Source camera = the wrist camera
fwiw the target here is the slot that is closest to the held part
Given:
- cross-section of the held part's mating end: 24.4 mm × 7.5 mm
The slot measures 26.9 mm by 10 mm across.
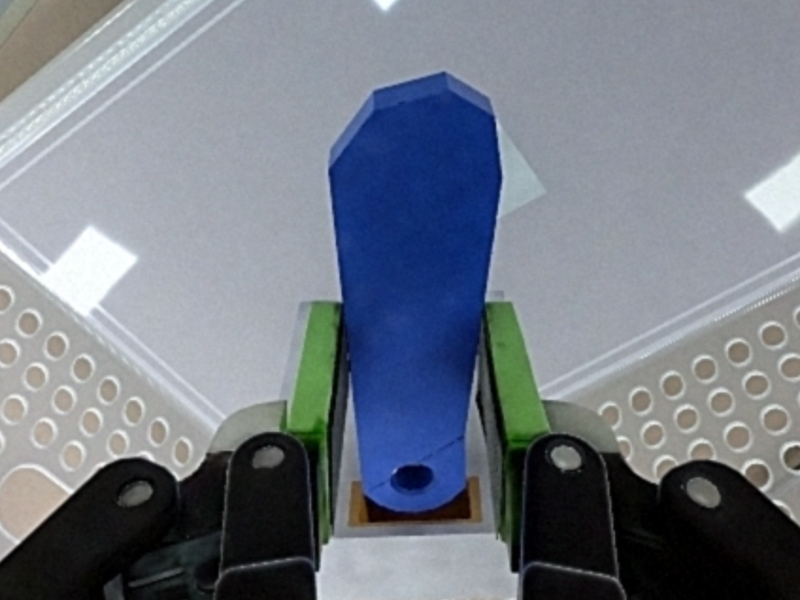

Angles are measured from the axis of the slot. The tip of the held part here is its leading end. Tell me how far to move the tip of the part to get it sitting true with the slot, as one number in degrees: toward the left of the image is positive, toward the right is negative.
-4.5°

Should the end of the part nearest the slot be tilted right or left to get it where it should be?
right

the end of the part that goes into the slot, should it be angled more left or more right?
right

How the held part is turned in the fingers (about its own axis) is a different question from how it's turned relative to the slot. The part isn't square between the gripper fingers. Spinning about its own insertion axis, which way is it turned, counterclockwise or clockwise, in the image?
counterclockwise

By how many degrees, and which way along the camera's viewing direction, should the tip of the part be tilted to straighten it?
3.4° toward the camera

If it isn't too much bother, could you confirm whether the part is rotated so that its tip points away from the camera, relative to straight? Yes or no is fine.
Yes

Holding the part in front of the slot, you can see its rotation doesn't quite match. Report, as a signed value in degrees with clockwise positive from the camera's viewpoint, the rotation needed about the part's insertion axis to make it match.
+3.4 degrees

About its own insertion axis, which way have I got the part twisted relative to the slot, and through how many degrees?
Counterclockwise, through 3.4 degrees.
